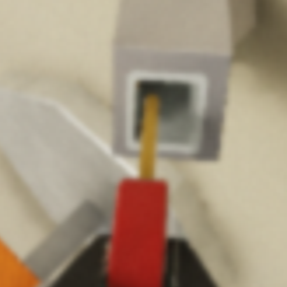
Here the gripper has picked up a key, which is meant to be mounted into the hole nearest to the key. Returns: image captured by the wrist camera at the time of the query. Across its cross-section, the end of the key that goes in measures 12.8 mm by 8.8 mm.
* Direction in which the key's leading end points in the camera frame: [-0.01, -0.66, 0.75]
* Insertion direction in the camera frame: [-0.03, -0.63, 0.77]
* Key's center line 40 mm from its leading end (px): (141, 246)
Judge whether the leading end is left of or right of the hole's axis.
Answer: Left
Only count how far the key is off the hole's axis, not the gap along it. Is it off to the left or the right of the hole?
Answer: left
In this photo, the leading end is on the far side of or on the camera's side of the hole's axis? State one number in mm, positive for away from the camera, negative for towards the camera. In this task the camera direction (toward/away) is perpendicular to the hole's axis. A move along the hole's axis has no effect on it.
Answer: -2.4
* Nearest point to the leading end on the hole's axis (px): (165, 116)
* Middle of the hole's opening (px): (165, 113)
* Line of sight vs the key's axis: 40 degrees
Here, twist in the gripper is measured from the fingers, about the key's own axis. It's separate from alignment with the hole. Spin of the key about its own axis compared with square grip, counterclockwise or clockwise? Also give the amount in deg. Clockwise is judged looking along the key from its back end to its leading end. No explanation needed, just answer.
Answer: Counterclockwise, 2 degrees
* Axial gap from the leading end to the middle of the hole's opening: 0.9 mm
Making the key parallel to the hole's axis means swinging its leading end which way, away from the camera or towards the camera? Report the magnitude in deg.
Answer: Away, 2 degrees
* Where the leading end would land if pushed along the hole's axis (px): (152, 104)
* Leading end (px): (152, 106)
